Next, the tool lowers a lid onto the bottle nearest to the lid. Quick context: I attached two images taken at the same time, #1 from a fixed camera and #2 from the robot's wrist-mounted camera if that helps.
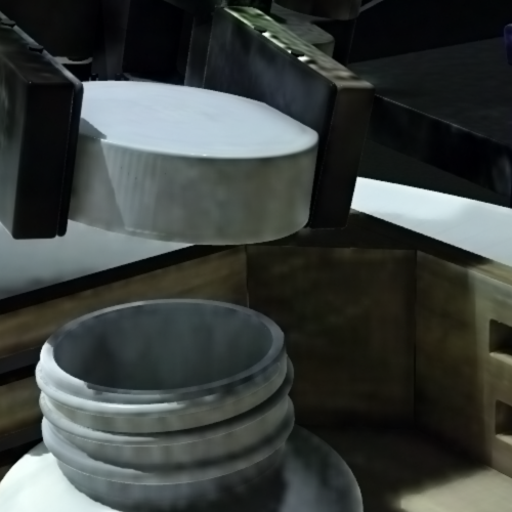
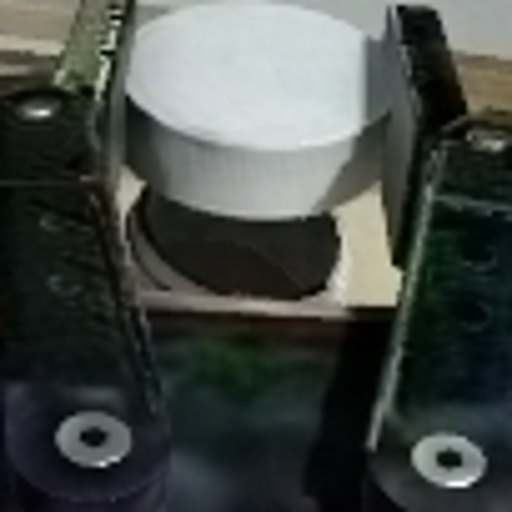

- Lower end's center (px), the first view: (166, 198)
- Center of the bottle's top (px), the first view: (164, 344)
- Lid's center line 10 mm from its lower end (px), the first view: (174, 127)
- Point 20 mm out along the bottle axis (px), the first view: (154, 209)
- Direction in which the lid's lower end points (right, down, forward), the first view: [-0.12, 0.90, 0.42]
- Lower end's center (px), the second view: (252, 135)
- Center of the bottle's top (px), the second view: (245, 223)
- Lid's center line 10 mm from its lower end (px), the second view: (257, 76)
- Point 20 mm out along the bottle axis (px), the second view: (277, 122)
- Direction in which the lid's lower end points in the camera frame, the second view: [-0.08, 0.84, 0.54]
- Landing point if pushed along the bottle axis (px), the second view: (221, 235)
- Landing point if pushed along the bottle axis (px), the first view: (175, 329)
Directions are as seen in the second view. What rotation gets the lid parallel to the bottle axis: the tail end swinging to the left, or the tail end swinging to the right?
Right
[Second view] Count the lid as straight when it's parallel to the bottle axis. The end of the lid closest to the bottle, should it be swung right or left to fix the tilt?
It should be swung left.
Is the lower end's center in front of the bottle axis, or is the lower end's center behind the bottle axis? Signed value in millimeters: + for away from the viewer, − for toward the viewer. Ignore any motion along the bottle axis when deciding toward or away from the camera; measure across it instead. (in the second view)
-4.6
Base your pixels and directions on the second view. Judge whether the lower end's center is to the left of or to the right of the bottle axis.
Left
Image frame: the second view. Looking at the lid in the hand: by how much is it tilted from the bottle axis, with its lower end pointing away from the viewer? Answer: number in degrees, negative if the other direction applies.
-1
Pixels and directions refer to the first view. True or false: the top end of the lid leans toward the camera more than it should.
False
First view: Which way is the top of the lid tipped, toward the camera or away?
away
